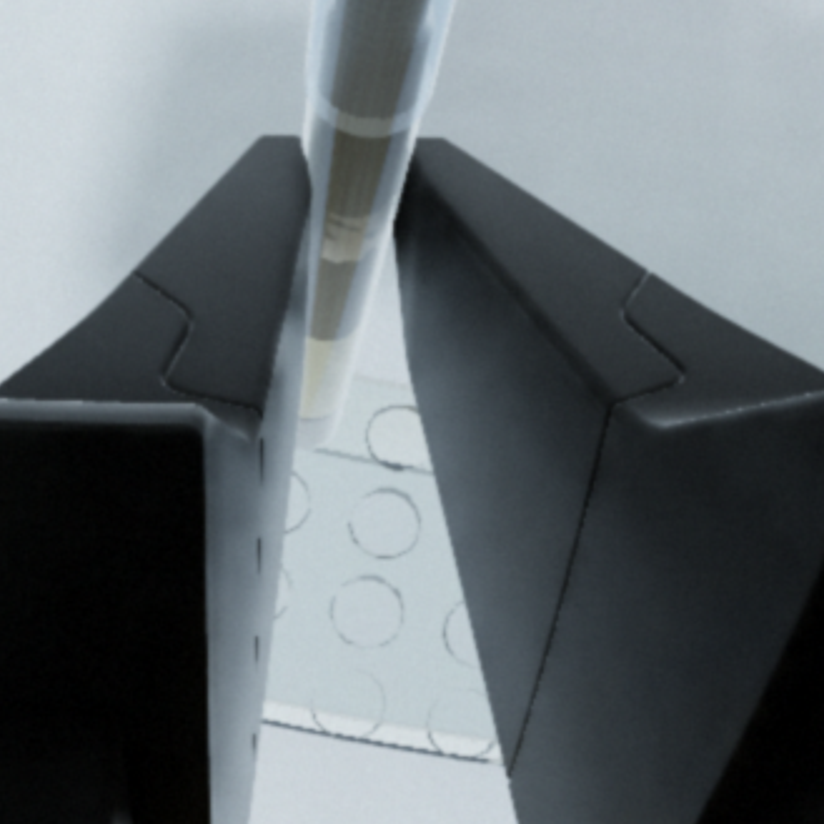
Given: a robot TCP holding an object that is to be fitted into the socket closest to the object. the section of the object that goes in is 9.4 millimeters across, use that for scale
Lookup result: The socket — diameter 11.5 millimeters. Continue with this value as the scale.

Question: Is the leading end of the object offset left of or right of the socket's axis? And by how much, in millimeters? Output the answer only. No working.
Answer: 2.2 mm right

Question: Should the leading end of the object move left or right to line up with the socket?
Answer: Left

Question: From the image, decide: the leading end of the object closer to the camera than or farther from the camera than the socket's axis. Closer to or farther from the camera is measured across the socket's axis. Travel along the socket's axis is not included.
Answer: Farther

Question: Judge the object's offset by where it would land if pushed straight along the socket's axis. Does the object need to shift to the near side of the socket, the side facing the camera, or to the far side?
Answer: near
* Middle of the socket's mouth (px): (274, 499)
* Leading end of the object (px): (306, 419)
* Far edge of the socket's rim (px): (281, 466)
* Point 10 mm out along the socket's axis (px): (277, 484)
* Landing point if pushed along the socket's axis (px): (293, 475)
